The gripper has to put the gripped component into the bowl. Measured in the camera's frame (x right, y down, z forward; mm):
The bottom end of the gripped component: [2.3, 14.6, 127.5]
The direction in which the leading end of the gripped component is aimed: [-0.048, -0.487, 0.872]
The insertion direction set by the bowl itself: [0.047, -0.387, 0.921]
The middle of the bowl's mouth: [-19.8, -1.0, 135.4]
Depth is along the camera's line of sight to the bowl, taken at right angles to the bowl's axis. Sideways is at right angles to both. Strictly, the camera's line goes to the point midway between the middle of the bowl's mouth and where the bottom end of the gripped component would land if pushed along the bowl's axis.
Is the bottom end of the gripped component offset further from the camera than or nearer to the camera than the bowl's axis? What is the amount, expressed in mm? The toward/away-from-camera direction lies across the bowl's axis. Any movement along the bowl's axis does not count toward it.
further, 5 mm
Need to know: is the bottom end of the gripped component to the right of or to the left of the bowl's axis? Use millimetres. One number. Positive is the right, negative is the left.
25
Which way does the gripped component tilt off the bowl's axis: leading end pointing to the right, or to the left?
left
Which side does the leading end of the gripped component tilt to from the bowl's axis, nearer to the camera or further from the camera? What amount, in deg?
nearer, 4.9°
